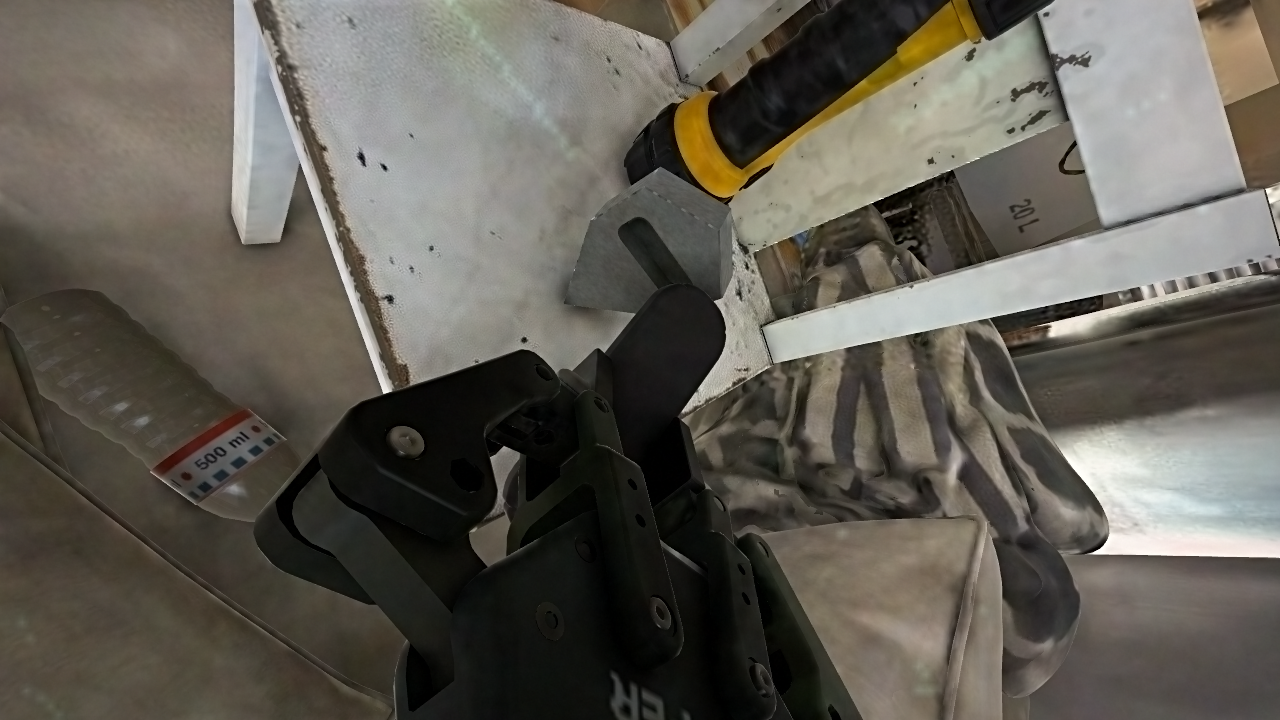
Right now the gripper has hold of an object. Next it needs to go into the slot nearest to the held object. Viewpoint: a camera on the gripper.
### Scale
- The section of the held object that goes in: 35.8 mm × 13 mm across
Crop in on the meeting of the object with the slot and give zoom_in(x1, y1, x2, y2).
zoom_in(530, 170, 870, 510)
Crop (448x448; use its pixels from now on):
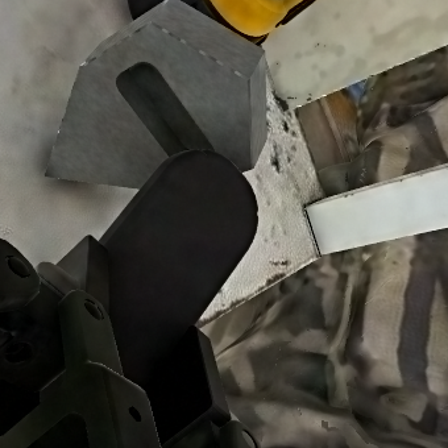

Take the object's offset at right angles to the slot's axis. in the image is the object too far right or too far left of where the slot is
too far right

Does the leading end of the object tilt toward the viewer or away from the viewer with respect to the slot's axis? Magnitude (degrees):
Toward, 21°

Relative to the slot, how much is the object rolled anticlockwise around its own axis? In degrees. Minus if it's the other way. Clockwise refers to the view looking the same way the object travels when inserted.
3

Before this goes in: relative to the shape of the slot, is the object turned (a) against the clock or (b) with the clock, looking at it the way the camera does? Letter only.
a

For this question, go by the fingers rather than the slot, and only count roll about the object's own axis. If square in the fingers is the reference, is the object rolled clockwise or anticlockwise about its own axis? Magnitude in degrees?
Clockwise, 3°

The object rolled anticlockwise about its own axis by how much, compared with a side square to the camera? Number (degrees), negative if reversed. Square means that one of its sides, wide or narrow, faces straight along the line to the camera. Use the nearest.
-26

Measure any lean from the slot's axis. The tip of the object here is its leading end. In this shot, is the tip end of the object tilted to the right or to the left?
It's tilted to the right.
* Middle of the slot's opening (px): (166, 119)
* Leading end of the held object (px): (232, 170)
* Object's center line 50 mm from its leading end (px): (138, 295)
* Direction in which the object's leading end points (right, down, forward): [0.59, -0.76, 0.27]
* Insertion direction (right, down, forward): [0.39, -0.70, 0.60]
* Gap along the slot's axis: 6.2 mm
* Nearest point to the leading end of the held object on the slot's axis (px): (158, 130)
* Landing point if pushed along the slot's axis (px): (238, 158)
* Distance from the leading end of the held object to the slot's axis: 26.5 mm
